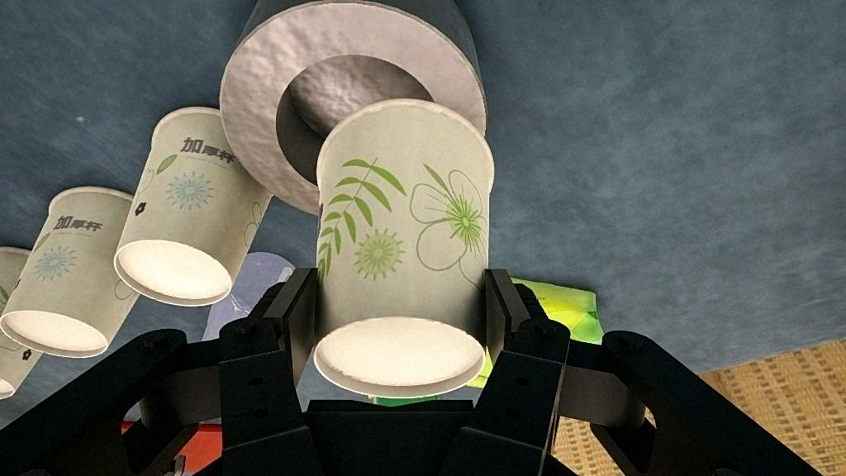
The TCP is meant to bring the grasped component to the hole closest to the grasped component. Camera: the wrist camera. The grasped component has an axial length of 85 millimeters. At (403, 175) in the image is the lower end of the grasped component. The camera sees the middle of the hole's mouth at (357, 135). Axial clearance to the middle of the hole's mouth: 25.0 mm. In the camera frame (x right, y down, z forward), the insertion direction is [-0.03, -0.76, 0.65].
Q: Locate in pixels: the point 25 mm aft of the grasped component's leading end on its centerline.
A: (401, 218)
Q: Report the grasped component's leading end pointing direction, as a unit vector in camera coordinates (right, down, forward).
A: [-0.01, -0.75, 0.66]
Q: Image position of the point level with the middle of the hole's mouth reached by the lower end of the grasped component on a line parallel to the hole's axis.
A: (402, 139)
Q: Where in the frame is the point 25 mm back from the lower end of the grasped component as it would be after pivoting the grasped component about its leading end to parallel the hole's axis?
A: (403, 218)
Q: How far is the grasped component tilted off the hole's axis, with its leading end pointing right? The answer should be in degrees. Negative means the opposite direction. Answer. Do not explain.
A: 1
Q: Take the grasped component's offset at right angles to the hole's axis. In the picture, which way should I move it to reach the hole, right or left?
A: left
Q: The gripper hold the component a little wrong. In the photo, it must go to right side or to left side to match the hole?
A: Left side
